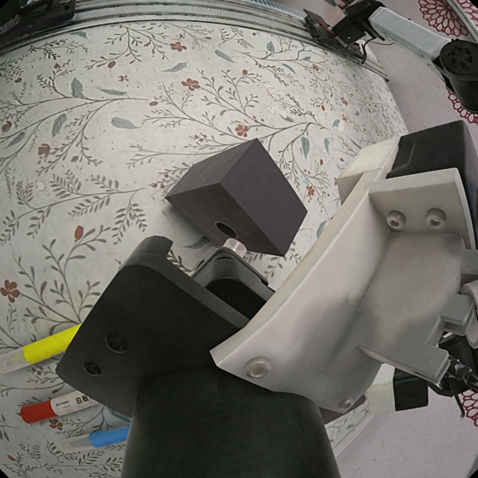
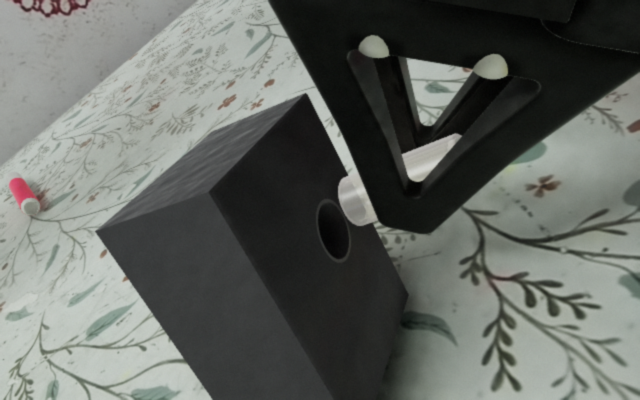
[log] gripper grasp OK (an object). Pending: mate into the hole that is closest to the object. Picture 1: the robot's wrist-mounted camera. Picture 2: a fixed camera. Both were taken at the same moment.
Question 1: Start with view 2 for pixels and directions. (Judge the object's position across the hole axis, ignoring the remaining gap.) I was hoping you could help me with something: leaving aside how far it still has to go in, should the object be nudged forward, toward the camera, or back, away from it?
forward
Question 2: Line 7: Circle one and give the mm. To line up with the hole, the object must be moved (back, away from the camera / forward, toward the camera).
Forward, toward the camera, 10.7 mm
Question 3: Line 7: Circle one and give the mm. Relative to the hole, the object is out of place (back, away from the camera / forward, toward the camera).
Back, away from the camera, 10.7 mm
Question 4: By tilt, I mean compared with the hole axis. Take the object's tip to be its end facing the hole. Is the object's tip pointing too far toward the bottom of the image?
Yes
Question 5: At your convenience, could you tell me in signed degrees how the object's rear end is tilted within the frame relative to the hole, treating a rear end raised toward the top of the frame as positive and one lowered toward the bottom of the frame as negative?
+3°
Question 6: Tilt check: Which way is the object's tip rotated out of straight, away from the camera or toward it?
The tip is rotated 5° away from the camera.
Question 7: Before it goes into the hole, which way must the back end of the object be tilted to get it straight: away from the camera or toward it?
The back end must be tilted 5° away from the camera.
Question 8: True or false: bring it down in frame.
True
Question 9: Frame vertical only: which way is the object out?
Toward the top
